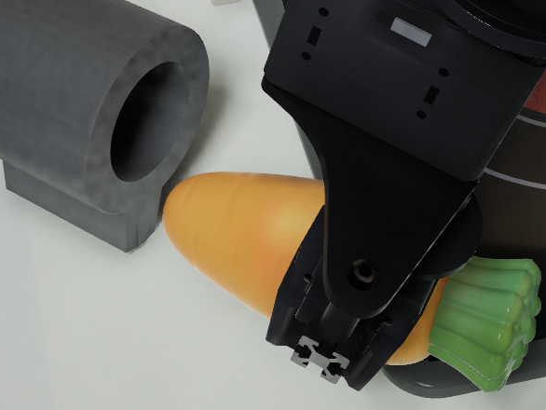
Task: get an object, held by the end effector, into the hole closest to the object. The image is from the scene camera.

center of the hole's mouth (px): (151, 122)
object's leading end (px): (167, 203)
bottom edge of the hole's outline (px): (122, 180)
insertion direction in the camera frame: [-0.81, -0.38, 0.45]
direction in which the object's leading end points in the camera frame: [-0.89, -0.31, 0.32]
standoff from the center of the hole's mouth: 18.0 mm
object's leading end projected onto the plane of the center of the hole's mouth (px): (109, 174)
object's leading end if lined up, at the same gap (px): (208, 149)
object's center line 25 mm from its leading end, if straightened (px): (253, 246)

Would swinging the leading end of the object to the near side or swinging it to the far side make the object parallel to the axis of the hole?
far side

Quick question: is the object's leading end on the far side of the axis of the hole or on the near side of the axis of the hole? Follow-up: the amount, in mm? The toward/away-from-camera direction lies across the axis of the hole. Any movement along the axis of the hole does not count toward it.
7.2 mm to the near side

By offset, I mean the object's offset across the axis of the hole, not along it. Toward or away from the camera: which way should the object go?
Away from the camera

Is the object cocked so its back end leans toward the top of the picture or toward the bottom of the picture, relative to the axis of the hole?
up
